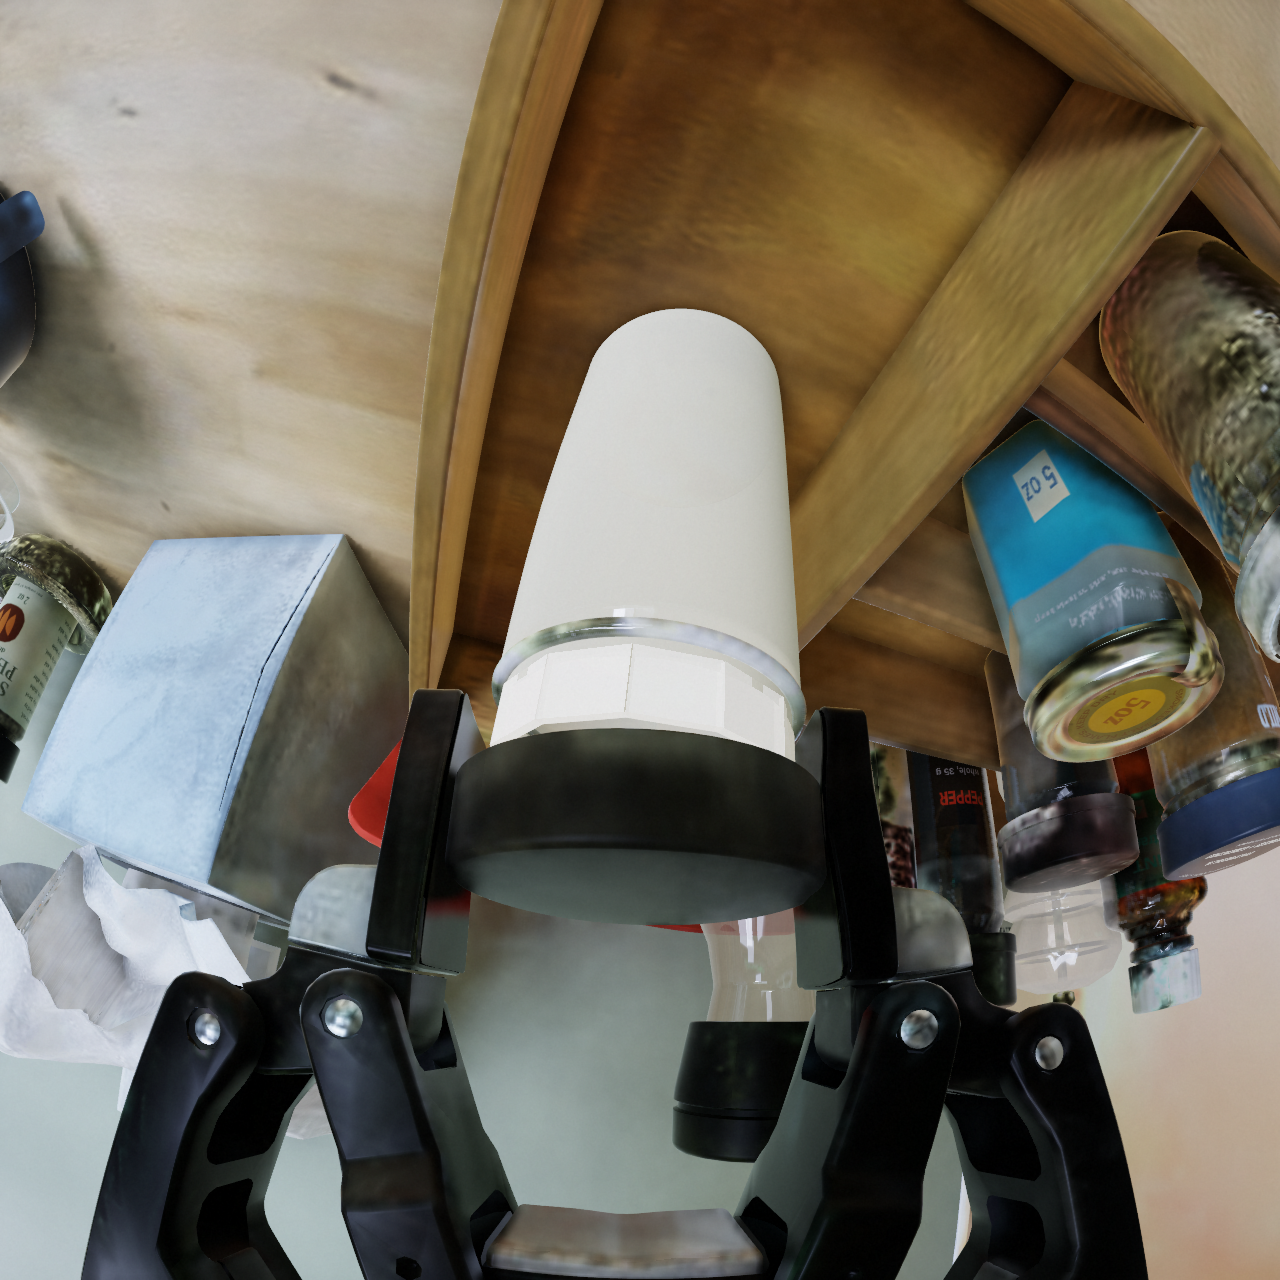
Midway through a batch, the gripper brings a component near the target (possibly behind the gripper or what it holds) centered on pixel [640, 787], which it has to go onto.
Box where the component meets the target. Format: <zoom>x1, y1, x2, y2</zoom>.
<zoom>430, 480, 940, 990</zoom>
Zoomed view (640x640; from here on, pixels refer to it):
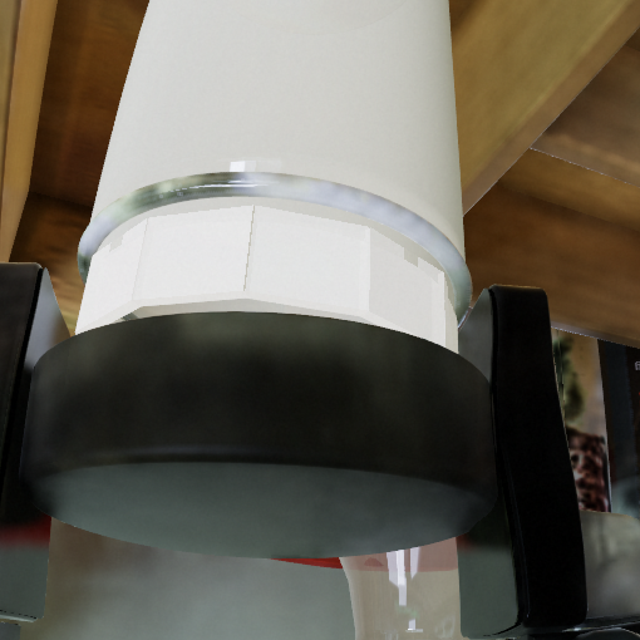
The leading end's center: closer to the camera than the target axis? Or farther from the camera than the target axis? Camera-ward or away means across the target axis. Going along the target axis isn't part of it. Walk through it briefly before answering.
Leading end at (260, 408), target at (264, 385)
Gap along the axis ≈ 3.5 mm
Pushed straight on, it lands at (263, 379)
Its miss has a component of 5.9 px closer to the camera
Scale that way ≈ 3.27 px/mm
Offset = 5.9 / 3.27 = 1.8 mm
Answer: closer
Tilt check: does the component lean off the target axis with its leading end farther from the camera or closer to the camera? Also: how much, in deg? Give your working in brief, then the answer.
Leading end at (260, 408)
10 mm back along its center line: (258, 494)
If it were straight, that would be at (252, 493)
The difference has a component of 0.3 px farther from the camera
At about 2.22 px/mm, that's 0.3 / 2.22 = 0.1 mm
Its tail end leans asin(0.1 / 10) = 1° that way, so its leading end points closer to the camera
Answer: closer, 1°
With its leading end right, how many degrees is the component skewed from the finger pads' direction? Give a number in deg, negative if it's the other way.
0
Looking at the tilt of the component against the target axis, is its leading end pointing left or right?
left
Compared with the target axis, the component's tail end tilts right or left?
right
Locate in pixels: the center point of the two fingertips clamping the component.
(264, 293)
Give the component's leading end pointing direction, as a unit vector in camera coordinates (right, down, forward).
[0.03, -0.82, 0.57]
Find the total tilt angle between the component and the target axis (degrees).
4°
